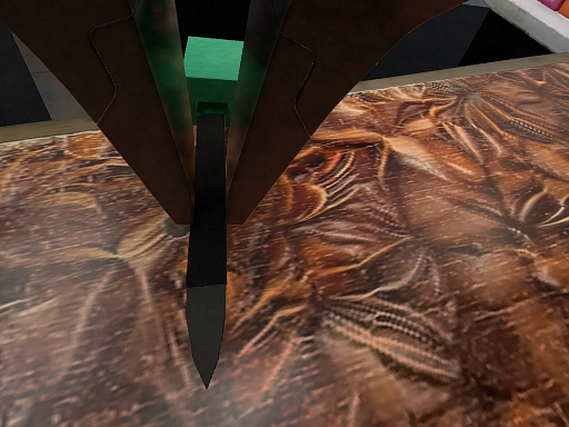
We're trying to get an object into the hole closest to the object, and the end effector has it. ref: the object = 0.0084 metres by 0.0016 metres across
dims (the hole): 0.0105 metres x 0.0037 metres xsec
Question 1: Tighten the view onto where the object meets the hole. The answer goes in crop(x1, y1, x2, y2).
crop(160, 70, 280, 190)
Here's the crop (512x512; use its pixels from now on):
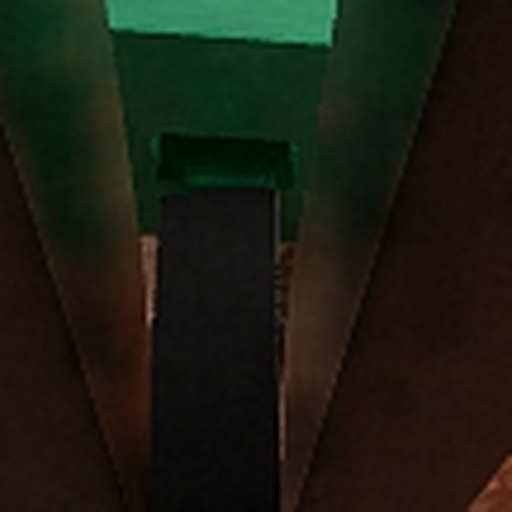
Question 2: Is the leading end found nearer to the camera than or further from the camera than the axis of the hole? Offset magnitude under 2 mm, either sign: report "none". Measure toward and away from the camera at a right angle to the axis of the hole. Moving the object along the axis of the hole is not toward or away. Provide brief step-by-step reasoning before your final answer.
Leading end at (219, 196), hole at (225, 161)
Gap along the axis ≈ 0.5 mm
Pushed straight in, it lands at (219, 193)
Its miss has a component of 32.8 px further from the camera
Scale that way ≈ 12.77 px/mm
Offset = 32.8 / 12.77 = 2.6 mm
Answer: further
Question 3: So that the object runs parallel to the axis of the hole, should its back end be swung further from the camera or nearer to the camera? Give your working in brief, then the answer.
Leading end at (219, 196)
20 mm back along its center line: (214, 376)
If it were straight, that would be at (216, 340)
The difference has a component of 38.3 px further from the camera
At about 13.32 px/mm, that's 38.3 / 13.32 = 2.9 mm
Its back end leans asin(2.9 / 20) = 8° that way, so its leading end points nearer to the camera
Answer: nearer
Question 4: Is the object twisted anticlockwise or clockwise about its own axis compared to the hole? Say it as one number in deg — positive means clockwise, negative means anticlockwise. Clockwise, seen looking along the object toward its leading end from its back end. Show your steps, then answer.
Across its leading end, its midline runs from (162, 200) to (277, 193)
Matched to the hole, that would run from (161, 193) to (277, 200)
So it's rolled about 9° anticlockwise
Answer: -9
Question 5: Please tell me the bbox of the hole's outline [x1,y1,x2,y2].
[150, 132, 299, 188]
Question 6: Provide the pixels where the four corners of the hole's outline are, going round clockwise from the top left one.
(150, 132), (299, 141), (298, 188), (152, 180)
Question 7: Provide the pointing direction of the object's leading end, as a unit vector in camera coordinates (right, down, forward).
[-0.11, -0.76, 0.64]
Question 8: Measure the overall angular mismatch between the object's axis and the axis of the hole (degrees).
8
